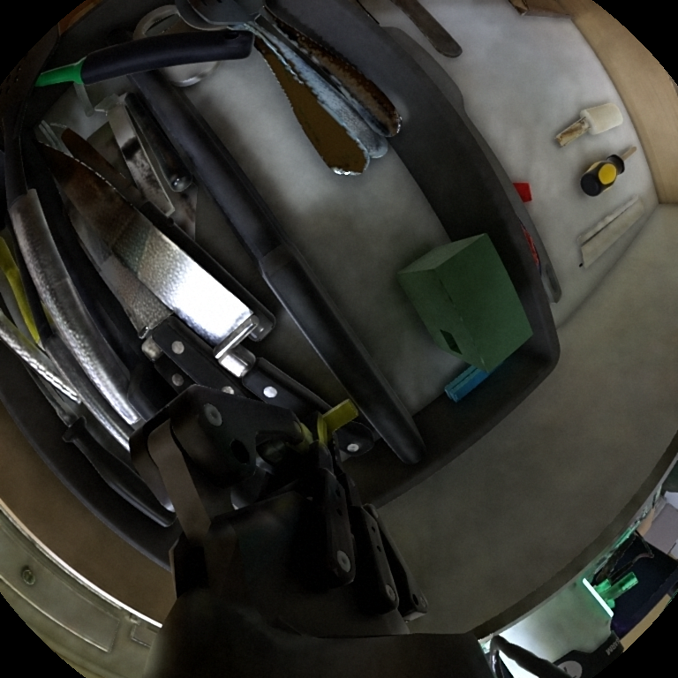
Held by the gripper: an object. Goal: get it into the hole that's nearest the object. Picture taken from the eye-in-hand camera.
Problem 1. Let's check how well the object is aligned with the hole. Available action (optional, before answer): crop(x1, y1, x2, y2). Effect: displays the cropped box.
crop(300, 280, 520, 500)
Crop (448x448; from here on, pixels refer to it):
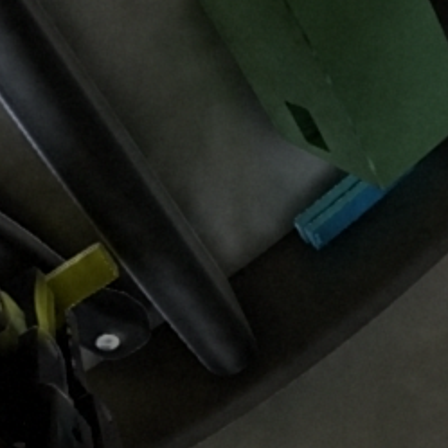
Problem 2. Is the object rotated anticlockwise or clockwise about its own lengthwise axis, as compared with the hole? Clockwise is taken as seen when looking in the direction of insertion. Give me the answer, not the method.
Anticlockwise
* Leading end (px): [109, 257]
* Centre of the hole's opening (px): [307, 126]
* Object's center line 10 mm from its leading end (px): [78, 277]
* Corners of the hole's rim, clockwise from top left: [283, 100], [307, 108], [331, 154], [306, 142]
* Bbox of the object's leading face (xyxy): [99, 239, 119, 276]
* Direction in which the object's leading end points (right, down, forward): [0.83, -0.56, -0.03]
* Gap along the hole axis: 0.0629 m
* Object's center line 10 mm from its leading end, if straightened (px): [78, 278]
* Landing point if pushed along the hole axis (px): [300, 122]
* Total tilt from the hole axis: 0.6 degrees
